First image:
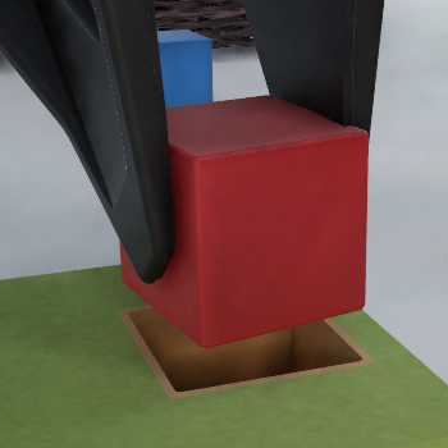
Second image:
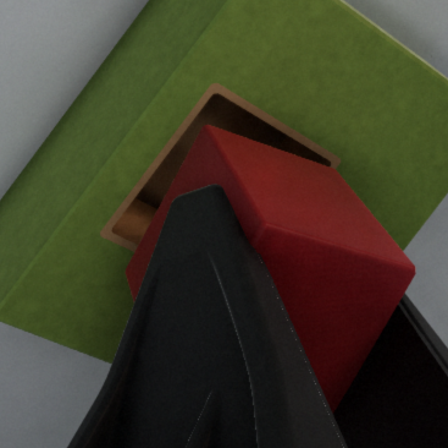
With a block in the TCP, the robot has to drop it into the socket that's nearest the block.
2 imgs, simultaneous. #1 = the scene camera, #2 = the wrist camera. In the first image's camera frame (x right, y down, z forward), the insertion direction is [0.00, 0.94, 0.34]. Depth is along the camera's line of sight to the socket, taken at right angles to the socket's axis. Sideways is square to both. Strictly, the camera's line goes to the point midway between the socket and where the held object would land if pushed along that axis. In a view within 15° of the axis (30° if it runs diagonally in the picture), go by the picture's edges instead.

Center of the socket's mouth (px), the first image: (239, 335)
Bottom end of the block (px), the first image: (240, 297)
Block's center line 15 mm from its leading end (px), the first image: (238, 207)
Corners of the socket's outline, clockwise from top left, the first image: (126, 312), (291, 288), (364, 360), (176, 393)
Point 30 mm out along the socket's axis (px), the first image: (237, 154)
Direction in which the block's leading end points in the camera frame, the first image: [0.00, 0.94, 0.34]
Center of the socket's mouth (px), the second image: (225, 195)
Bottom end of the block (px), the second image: (233, 217)
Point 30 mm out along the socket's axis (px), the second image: (284, 309)
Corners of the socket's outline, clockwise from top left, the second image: (214, 91), (332, 162), (235, 290), (109, 231)
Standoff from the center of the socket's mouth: 6 mm
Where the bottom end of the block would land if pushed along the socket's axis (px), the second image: (222, 197)
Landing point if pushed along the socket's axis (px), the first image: (240, 333)
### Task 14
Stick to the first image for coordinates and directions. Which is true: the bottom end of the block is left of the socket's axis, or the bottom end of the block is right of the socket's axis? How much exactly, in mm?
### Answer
0 mm
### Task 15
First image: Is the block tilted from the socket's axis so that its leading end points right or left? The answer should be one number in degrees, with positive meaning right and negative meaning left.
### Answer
0
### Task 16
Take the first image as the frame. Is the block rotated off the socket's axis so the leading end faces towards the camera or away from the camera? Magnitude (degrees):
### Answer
0°
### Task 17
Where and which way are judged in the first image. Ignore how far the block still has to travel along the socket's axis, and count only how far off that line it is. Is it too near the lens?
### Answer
No
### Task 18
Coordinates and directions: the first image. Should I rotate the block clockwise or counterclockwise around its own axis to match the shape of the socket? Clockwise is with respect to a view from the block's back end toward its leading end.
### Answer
Clockwise
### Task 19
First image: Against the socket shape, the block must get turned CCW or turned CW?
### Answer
CW
